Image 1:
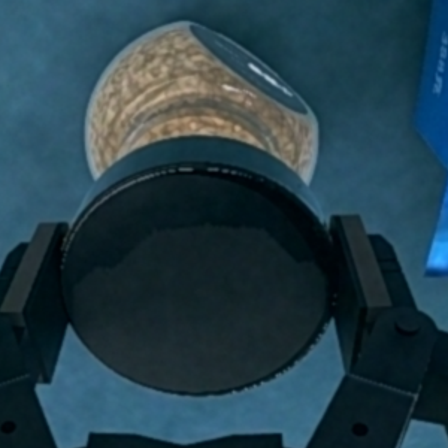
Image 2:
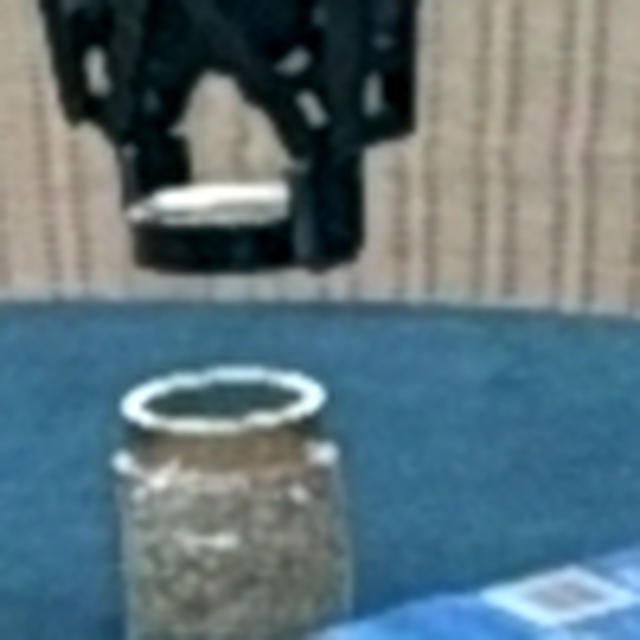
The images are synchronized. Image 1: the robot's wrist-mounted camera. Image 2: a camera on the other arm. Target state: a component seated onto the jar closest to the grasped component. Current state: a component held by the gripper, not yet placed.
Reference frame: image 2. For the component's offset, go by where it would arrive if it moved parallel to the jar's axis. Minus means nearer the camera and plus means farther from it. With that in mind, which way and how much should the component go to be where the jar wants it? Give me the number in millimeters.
-2.8 mm
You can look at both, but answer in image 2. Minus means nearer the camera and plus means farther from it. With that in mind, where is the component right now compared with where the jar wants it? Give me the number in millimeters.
+2.8 mm
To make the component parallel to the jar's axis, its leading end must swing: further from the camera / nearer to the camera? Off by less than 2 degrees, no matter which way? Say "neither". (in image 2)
neither
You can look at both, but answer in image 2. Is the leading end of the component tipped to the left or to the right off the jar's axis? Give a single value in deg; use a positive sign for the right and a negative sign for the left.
-0.5
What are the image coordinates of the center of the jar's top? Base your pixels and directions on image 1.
[198, 193]
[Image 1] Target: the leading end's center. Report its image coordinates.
[200, 255]
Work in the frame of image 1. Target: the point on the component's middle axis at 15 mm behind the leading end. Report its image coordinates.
[198, 288]
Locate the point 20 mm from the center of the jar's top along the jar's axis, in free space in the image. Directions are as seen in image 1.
[196, 220]
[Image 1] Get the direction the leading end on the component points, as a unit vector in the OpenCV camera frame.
[0.08, -0.45, 0.89]
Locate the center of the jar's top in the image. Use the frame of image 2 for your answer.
[222, 399]
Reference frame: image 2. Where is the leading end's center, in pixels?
[238, 254]
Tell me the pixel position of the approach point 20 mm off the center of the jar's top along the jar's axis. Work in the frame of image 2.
[220, 345]
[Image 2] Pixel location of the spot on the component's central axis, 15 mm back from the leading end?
[237, 212]
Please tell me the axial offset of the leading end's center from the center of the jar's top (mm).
52.1 mm
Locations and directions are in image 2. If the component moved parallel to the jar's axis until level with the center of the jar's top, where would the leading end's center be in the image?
[244, 395]
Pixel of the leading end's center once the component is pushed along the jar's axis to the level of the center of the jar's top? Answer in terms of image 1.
[204, 174]
